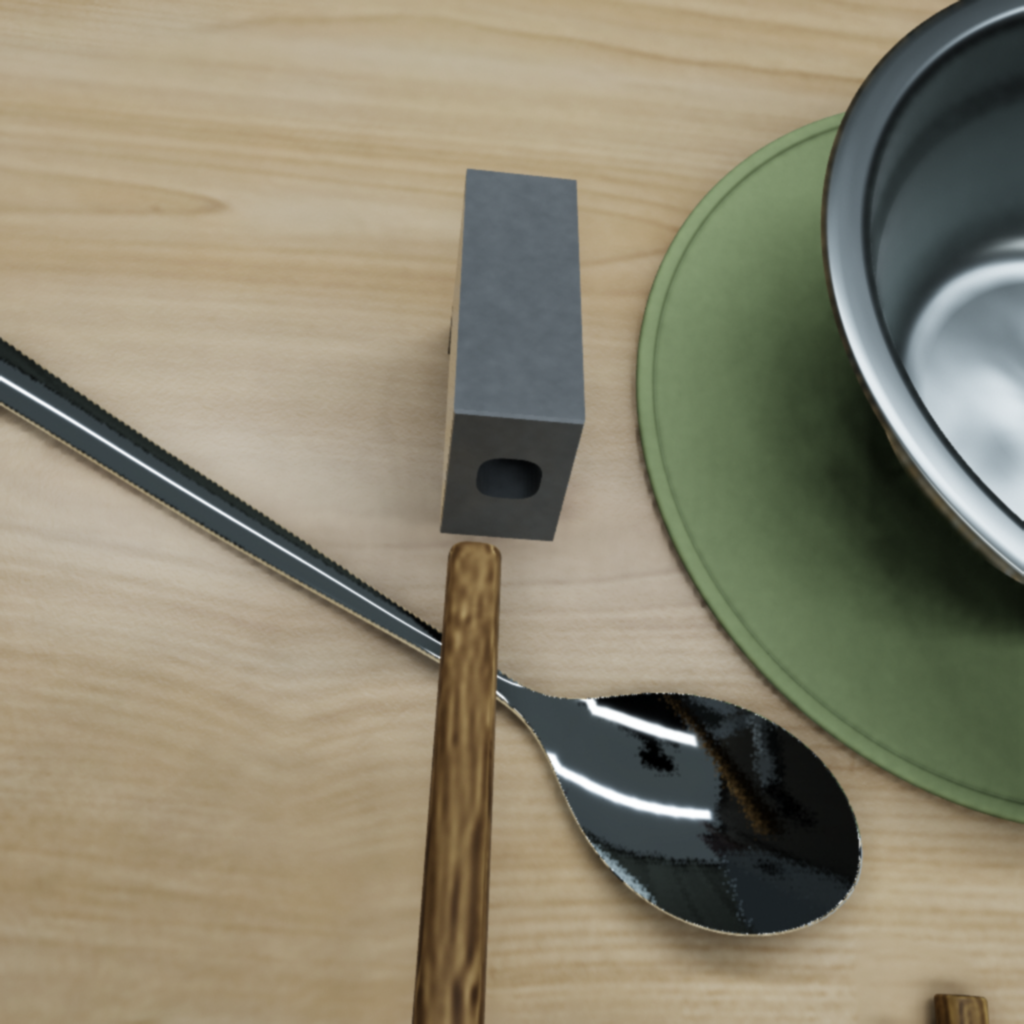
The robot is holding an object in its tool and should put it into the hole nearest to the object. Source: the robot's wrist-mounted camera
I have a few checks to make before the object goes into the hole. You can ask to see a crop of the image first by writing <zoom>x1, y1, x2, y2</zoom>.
<zoom>200, 360, 630, 790</zoom>
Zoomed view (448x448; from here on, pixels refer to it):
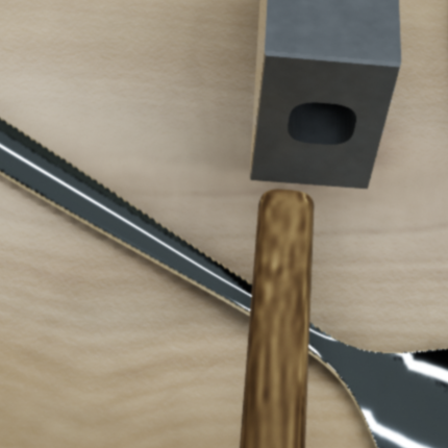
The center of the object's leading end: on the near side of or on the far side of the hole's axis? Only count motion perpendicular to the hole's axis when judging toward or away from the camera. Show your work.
Leading end at (286, 207), hole at (321, 124)
Gap along the axis ≈ 14.4 mm
Pushed straight in, it lands at (289, 120)
Its miss has a component of 2.6 px to the near side
Scale that way ≈ 4.35 px/mm
Offset = 2.6 / 4.35 = 0.6 mm
Answer: Near side
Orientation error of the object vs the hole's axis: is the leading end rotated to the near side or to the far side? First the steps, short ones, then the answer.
If it were straight, the object would be seen about 57° from end-on
It's seen about 43° from end-on
Its back end leans 57 - 43 = 14° to the near side, so its leading end points to the far side
Answer: Far side
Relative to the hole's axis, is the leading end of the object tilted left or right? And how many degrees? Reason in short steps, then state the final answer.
Leading end at (286, 207)
30 mm back along its center line: (275, 388)
If it were straight, that would be at (278, 420)
The difference has a component of 2.7 px left
At about 8.69 px/mm, that's 2.7 / 8.69 = 0.3 mm
Its back end leans asin(0.3 / 30) = 1° that way, so its leading end points right
Answer: Right, 1 degree
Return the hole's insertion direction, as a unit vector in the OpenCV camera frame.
[0.01, -0.81, 0.58]
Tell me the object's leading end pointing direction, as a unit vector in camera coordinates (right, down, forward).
[0.01, -0.65, 0.76]
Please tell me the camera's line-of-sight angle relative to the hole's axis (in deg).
53 degrees
